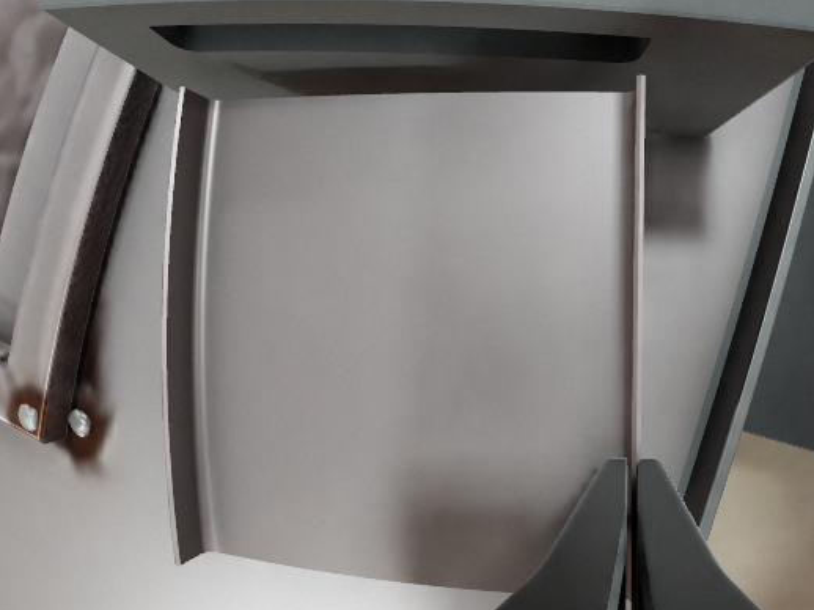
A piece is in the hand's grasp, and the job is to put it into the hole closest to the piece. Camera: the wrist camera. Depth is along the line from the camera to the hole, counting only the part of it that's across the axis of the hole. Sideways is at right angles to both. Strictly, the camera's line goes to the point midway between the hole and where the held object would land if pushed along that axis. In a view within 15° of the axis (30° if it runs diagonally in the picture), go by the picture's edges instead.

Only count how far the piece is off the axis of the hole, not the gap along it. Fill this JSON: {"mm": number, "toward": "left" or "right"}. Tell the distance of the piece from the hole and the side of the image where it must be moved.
{"mm": 2, "toward": "left"}
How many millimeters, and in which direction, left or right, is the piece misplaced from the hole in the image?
2 mm, right
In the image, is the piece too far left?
No
